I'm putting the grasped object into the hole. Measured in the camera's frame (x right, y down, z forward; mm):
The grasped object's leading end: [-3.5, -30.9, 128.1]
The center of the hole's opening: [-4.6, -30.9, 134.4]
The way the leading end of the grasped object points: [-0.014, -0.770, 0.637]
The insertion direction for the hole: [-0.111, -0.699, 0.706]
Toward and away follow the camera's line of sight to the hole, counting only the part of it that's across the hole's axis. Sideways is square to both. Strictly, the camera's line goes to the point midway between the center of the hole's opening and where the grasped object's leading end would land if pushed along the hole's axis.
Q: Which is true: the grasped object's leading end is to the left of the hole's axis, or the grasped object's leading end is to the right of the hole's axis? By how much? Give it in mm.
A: 1.1 mm right
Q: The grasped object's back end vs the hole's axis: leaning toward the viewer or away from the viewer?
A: Away
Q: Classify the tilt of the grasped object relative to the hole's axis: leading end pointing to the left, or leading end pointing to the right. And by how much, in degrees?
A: 6° right
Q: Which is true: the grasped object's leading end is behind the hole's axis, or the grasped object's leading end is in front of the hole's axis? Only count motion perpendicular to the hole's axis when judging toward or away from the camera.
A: In front
